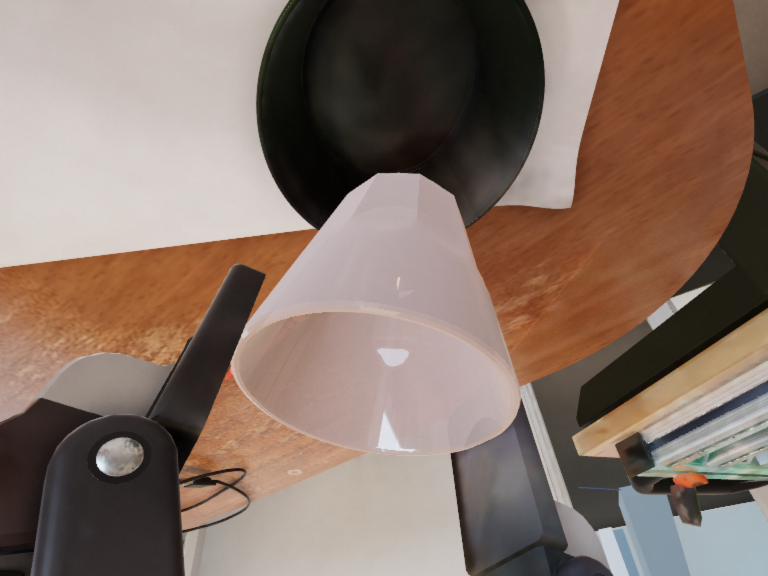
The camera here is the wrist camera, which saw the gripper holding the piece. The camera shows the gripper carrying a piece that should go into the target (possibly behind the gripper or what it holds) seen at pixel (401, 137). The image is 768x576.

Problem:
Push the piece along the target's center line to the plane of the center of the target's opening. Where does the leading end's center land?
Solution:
(395, 187)
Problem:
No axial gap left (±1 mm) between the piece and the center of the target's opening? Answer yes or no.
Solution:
no
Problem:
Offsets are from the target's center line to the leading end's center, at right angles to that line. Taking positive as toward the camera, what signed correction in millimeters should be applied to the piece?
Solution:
+16.7 mm
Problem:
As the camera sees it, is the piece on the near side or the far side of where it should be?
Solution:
the far side
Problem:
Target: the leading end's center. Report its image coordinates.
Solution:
(402, 222)
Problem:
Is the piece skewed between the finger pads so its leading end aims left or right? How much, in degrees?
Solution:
right, 1 degree
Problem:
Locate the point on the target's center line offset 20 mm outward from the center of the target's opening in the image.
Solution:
(410, 177)
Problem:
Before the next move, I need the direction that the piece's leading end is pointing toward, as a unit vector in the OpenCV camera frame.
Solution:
[0.14, -0.73, 0.67]
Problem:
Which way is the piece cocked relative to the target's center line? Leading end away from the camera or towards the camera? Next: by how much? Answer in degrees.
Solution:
away, 3 degrees
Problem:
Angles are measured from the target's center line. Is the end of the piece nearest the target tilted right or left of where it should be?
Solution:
right
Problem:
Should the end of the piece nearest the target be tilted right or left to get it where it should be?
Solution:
left
